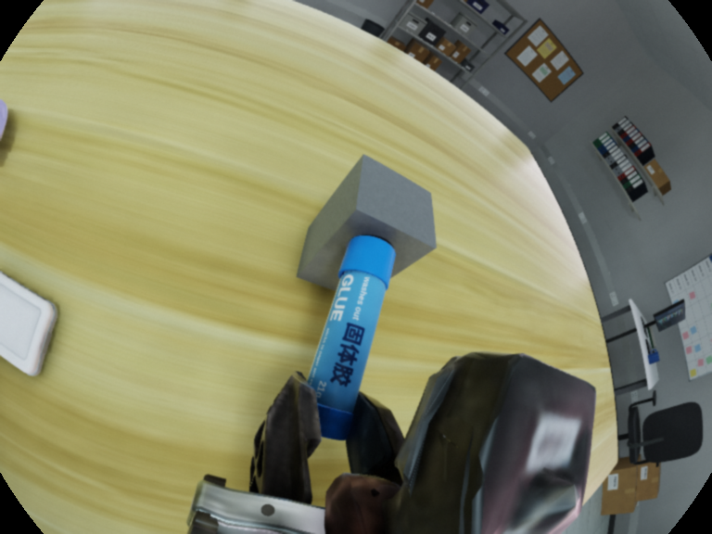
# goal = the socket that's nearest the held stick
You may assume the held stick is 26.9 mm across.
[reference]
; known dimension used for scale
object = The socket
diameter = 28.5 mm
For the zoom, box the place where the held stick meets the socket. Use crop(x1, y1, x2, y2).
crop(230, 170, 520, 460)
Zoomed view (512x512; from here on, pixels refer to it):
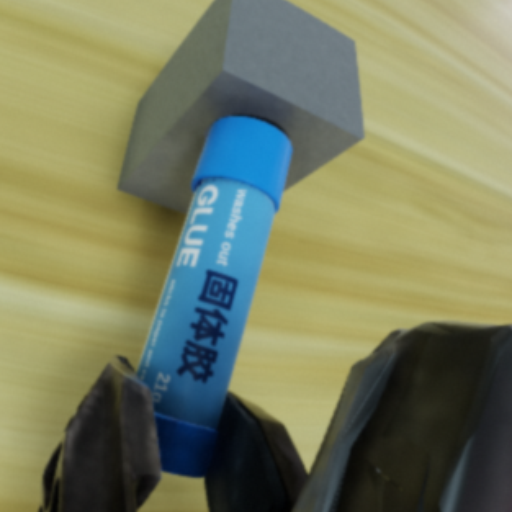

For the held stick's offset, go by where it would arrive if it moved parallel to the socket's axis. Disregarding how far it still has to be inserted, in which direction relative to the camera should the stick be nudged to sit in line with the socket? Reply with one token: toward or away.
away

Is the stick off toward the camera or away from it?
toward

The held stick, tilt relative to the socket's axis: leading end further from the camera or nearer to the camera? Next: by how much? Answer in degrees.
nearer, 4 degrees

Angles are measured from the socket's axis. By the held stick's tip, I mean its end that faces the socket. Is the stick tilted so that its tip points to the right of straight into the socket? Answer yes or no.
yes

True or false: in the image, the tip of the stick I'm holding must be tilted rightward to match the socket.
False

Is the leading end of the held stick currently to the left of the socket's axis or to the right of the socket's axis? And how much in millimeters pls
right, 1.4 mm

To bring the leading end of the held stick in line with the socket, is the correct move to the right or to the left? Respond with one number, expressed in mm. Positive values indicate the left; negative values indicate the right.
+1.4
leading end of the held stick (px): (251, 140)
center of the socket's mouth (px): (246, 141)
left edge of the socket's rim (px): (203, 137)
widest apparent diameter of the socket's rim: 86 px
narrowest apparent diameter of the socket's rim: 50 px
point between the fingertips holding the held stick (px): (165, 375)
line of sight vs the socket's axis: 54 degrees
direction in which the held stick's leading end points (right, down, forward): [0.27, -0.85, 0.45]
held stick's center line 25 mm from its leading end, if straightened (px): (245, 211)
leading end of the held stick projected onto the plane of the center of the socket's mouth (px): (252, 126)
